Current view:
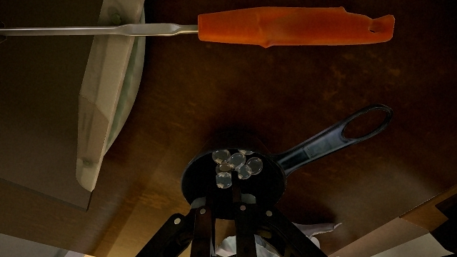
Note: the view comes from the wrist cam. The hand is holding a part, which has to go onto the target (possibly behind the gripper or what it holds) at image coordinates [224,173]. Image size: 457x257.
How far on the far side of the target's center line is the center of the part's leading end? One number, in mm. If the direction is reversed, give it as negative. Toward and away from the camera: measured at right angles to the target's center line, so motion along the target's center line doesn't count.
0
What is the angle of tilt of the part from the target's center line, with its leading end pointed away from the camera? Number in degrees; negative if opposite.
+4
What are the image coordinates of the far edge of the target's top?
[223, 177]
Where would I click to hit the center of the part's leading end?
[224, 177]
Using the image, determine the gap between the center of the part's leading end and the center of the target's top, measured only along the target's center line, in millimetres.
5 mm
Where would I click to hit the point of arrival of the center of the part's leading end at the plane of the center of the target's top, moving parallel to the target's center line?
[224, 173]
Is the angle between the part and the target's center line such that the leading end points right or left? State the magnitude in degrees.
left, 3°
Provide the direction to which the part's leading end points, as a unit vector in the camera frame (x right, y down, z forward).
[-0.03, -0.45, 0.89]
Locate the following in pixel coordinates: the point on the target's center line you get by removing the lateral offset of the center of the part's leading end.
[223, 177]
